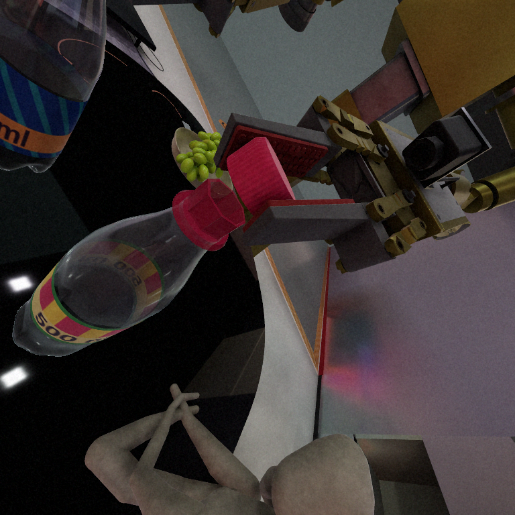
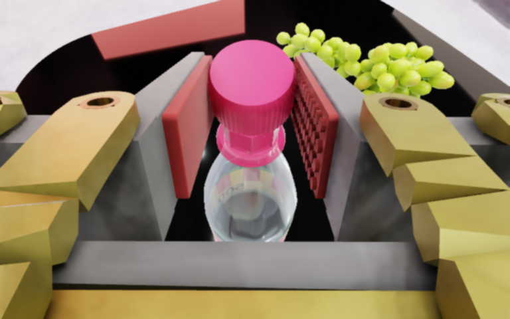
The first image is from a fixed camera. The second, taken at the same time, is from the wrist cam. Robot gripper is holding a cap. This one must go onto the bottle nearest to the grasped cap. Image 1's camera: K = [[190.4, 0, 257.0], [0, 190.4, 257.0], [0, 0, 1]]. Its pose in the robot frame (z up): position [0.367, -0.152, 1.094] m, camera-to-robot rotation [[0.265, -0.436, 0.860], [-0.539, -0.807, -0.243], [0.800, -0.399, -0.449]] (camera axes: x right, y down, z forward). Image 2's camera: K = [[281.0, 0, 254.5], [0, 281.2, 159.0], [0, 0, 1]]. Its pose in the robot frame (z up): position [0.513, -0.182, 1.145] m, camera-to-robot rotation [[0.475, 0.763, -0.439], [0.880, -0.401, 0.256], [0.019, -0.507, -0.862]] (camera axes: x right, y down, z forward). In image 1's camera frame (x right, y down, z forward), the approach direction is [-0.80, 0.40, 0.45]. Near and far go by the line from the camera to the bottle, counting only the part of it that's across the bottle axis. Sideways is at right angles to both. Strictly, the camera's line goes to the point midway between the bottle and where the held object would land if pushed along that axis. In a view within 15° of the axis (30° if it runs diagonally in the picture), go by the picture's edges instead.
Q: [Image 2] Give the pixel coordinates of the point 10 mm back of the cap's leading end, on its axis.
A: (252, 82)
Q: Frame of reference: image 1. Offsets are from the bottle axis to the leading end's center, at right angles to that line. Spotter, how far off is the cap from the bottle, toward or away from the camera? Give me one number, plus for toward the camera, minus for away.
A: -2 mm
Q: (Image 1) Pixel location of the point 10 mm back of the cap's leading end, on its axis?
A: (268, 178)
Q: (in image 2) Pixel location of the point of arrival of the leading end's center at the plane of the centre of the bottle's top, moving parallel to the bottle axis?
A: (252, 117)
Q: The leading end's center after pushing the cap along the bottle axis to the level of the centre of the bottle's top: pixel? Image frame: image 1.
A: (231, 203)
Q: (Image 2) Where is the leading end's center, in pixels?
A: (252, 100)
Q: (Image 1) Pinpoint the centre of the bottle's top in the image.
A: (228, 202)
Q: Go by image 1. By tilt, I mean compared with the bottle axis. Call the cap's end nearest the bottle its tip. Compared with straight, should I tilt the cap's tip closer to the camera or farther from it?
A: Farther from the camera.
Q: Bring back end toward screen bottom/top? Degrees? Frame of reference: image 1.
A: Toward screen top, 4°
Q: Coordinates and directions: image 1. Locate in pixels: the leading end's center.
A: (248, 190)
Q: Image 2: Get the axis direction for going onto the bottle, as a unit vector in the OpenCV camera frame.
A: [-0.02, 0.51, 0.86]
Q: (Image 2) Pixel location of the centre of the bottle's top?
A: (251, 113)
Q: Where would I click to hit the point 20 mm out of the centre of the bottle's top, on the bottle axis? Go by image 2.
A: (251, 76)
